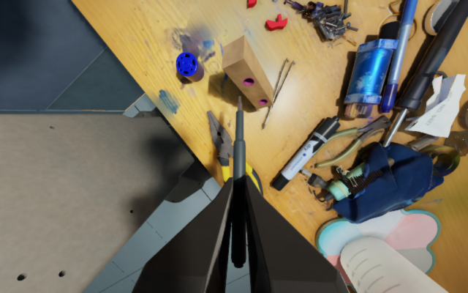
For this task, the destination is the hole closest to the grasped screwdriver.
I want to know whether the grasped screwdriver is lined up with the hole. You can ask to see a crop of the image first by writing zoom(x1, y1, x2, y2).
zoom(190, 60, 290, 160)
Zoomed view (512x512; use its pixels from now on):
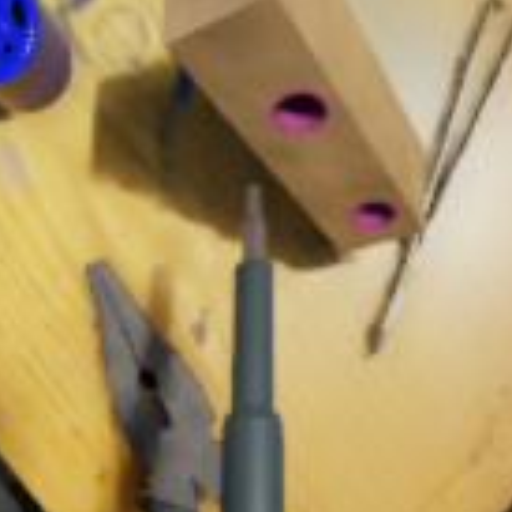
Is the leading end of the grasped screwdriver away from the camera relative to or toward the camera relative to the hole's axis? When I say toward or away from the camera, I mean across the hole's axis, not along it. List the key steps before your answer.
Leading end at (254, 186), hole at (300, 112)
Gap along the axis ≈ 11.7 mm
Pushed straight in, it lands at (256, 133)
Its miss has a component of 20.5 px away from the camera
Scale that way ≈ 3.68 px/mm
Offset = 20.5 / 3.68 = 5.6 mm
Answer: Away
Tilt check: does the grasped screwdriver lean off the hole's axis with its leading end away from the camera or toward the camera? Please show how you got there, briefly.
If it were straight, the grasped screwdriver would be seen about 55° from end-on
It's seen about 53° from end-on
Its tail end leans 55 - 53 = 2° toward the camera, so its leading end points away from the camera
Answer: Away
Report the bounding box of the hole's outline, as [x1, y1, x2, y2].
[274, 93, 326, 130]
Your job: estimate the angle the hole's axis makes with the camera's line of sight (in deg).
50°
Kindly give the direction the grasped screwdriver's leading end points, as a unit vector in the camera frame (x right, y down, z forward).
[0.02, -0.95, 0.31]
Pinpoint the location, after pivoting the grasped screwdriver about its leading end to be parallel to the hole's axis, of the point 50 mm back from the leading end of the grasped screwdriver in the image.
(245, 441)
